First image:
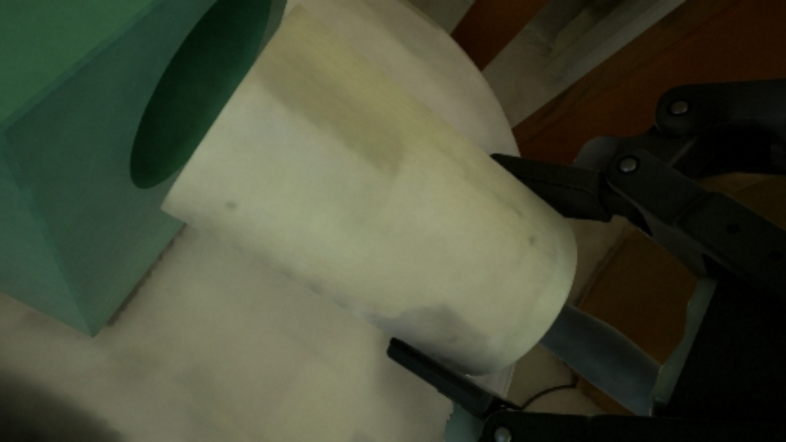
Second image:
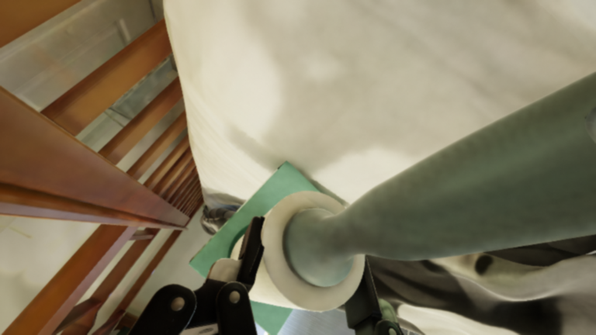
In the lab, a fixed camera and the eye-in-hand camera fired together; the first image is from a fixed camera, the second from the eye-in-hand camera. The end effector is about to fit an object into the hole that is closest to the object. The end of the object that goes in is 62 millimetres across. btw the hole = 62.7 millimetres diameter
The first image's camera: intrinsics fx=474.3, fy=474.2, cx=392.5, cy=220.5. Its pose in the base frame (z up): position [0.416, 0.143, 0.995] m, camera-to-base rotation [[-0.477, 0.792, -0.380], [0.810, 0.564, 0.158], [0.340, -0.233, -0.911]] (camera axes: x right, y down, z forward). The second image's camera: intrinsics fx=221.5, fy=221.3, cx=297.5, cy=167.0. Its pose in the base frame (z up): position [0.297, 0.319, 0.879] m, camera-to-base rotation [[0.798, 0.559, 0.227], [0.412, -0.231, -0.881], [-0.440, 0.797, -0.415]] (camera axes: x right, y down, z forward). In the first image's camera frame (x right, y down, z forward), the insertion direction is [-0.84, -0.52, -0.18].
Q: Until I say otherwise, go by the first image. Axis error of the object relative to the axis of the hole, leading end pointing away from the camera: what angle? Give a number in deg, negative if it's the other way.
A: -11

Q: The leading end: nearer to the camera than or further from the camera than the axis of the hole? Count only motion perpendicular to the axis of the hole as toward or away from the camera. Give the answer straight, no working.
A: Nearer

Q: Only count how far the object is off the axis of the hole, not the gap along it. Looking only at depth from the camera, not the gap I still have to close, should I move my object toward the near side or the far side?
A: Toward the far side.
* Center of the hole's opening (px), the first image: [207, 87]
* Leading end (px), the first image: [228, 105]
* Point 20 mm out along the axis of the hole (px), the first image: [274, 129]
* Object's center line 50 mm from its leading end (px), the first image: [380, 208]
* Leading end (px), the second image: [264, 262]
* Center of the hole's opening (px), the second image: [262, 255]
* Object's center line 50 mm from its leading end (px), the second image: [285, 255]
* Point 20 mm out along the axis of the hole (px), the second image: [267, 257]
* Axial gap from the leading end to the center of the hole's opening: 7.9 mm
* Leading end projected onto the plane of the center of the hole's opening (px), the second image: [262, 261]
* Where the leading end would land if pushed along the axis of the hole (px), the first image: [200, 88]

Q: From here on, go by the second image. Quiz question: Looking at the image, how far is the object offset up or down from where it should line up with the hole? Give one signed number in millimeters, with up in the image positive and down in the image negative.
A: -5.1 mm

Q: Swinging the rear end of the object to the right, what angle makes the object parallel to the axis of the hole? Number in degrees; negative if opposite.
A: -3

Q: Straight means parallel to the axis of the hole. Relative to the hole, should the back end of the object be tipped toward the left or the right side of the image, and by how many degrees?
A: Toward the left side, 3 degrees
